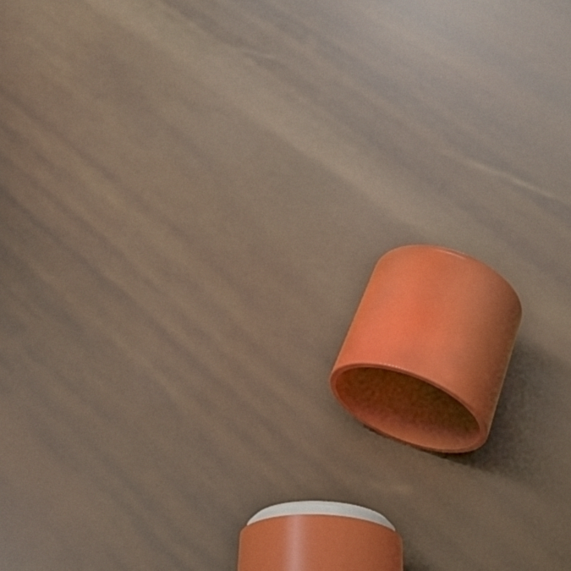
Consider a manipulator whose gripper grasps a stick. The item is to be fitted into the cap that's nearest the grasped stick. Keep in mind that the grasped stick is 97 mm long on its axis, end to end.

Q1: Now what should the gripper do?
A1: Tilt the stick's tail end 20 degrees left, pivoting on its leading end. Shift the stick 6.5 mm right. Then push it straight in.

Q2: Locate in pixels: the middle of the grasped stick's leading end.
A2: (321, 523)

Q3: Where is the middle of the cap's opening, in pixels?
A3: (406, 409)

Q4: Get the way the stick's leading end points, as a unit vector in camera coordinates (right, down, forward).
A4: [0.05, -0.79, 0.61]

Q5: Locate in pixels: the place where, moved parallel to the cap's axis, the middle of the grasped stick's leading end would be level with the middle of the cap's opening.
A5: (369, 395)

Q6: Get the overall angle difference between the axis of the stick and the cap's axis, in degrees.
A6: 20 degrees
